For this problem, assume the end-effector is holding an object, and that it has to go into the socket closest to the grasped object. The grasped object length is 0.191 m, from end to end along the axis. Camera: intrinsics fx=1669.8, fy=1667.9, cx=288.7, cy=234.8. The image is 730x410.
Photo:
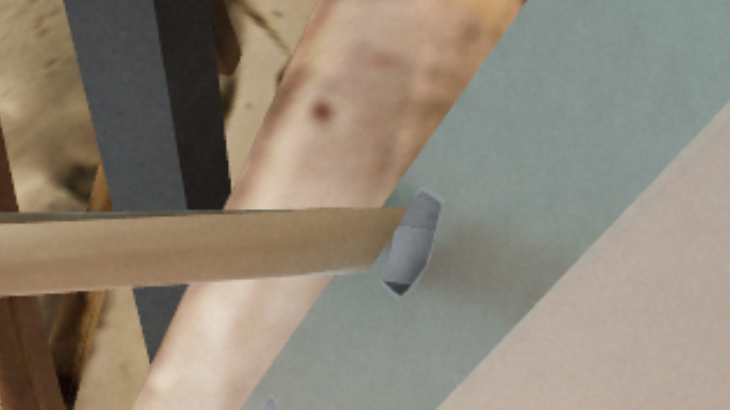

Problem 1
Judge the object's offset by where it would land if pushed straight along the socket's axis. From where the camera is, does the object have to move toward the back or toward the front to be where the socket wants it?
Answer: back

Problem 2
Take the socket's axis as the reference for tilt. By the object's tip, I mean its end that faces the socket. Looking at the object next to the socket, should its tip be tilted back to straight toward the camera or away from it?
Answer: Its tip should be tilted back toward the camera.

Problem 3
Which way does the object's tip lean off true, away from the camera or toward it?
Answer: Away

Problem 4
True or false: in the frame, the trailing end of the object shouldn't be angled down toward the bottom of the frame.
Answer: True

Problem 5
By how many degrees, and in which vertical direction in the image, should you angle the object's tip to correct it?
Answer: 9° down
